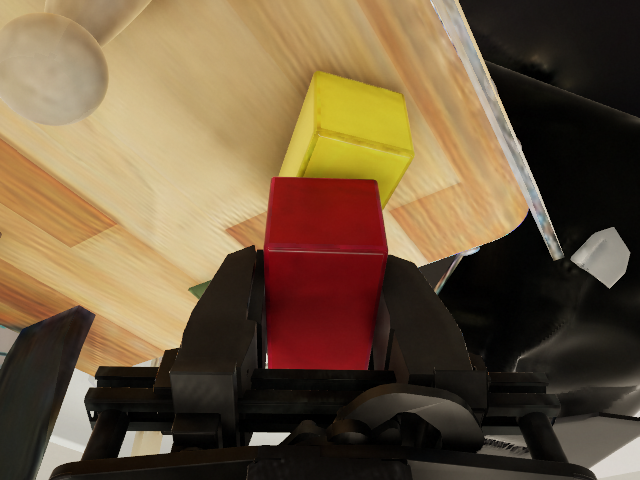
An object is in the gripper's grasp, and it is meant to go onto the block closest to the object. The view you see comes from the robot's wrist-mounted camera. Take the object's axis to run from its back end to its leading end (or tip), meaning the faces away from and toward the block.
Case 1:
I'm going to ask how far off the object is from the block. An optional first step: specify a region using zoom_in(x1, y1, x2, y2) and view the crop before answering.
zoom_in(160, 80, 530, 450)
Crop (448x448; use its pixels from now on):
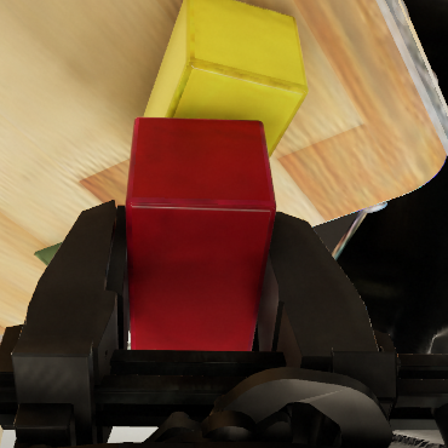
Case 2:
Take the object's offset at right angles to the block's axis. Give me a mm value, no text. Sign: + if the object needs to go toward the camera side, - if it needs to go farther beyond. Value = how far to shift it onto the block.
10
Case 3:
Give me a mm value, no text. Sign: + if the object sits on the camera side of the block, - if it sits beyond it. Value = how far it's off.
-10
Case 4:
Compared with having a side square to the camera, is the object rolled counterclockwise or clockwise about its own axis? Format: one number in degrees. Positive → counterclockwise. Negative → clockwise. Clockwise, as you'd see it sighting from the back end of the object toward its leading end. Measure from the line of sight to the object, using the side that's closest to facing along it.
-3
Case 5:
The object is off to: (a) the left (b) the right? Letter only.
a
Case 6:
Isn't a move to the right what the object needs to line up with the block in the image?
Yes
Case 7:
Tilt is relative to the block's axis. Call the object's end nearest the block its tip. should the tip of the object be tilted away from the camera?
no
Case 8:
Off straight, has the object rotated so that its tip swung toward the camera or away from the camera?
Away from the camera
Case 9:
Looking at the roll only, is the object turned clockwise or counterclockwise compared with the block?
counterclockwise
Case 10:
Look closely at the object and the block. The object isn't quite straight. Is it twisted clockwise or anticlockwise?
anticlockwise
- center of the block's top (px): (207, 166)
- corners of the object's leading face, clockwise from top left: (133, 113), (264, 117), (239, 290), (137, 288)
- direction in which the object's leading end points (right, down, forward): [-0.01, -0.66, 0.75]
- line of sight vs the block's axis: 48°
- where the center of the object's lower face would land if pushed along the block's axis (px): (193, 191)
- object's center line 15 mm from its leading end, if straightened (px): (193, 261)
